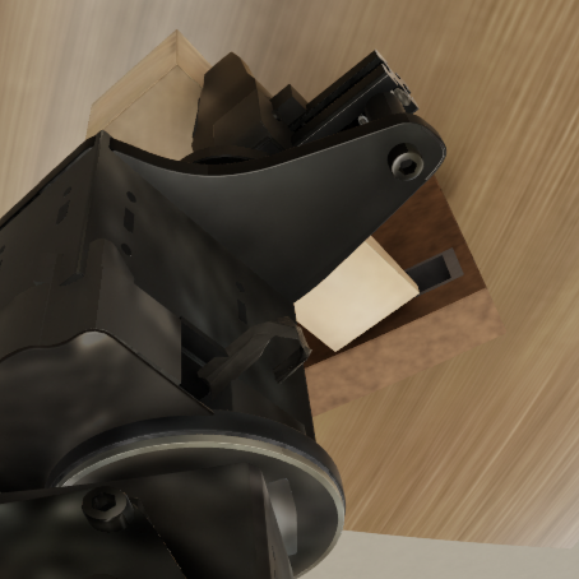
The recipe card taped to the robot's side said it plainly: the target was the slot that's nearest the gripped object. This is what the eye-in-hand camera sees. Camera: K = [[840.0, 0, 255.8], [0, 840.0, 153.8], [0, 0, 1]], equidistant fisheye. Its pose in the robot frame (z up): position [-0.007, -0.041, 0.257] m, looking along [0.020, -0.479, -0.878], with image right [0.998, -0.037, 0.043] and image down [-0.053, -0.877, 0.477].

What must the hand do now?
Tilt the gripped object's rear end 13 degrees right and 3 degrees to the near side, pivoting on its leading end. Move the gripped object 8 mm right and 16 mm to the far side. Then slide it straight in.

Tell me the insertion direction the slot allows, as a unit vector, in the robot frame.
[0.43, -0.90, 0.00]

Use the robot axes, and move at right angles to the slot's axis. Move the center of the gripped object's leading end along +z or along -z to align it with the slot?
-z

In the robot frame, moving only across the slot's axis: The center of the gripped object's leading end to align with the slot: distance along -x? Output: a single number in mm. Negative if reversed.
-5

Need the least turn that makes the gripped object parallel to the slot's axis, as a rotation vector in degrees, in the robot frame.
[1, 0, -14]

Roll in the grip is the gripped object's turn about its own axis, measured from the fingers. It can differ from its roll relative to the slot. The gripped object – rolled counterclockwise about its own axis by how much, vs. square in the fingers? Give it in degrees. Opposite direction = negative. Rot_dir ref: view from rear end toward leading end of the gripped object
0

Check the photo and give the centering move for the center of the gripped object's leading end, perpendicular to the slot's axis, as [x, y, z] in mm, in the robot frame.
[4.6, 2.2, -17.4]
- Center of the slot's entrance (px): (393, 291)
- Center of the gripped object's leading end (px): (377, 320)
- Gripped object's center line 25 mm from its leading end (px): (318, 265)
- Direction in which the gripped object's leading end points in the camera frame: [0.66, 0.65, 0.37]

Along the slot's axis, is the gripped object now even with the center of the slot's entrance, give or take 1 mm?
No
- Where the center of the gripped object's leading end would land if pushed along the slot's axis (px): (387, 337)
